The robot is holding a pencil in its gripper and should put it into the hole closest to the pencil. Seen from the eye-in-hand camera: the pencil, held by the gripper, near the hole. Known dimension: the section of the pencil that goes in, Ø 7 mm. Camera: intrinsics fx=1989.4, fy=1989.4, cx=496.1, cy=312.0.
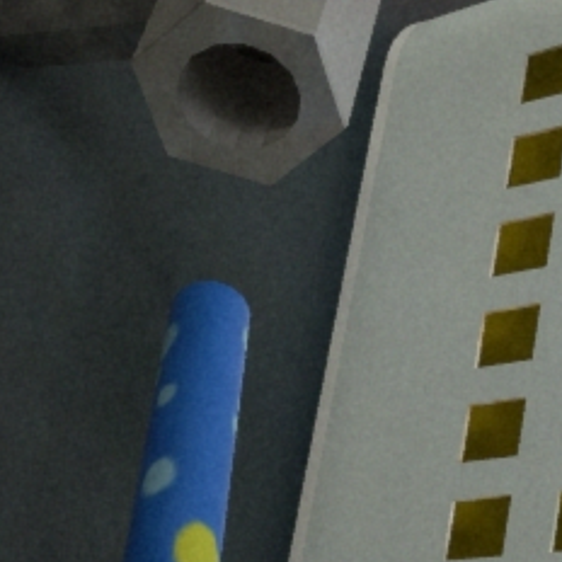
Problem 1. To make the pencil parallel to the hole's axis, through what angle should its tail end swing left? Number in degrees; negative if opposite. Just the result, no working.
5
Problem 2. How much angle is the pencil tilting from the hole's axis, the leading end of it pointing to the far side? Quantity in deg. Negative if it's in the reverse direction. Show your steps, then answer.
If it were straight, the pencil would be seen about 41° from end-on
It's seen about 33° from end-on
Its tail end leans 41 - 33 = 8° to the near side, so its leading end points to the far side
So: 8
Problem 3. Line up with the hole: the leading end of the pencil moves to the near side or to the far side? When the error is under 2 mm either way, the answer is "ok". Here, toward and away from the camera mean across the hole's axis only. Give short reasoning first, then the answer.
Leading end at [209, 314], hole at [238, 97]
Gap along the axis ≈ 13.0 mm
Pushed straight in, it lands at [238, 224]
Its miss has a component of 121.3 px to the far side
Scale that way ≈ 9.05 px/mm
Offset = 121.3 / 9.05 = 13.4 mm
So: near side
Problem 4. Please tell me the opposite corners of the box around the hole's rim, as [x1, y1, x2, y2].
[177, 43, 300, 148]
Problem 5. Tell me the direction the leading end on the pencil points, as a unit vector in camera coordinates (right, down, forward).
[-0.04, -0.53, 0.84]
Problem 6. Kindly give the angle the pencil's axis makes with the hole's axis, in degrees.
10 degrees
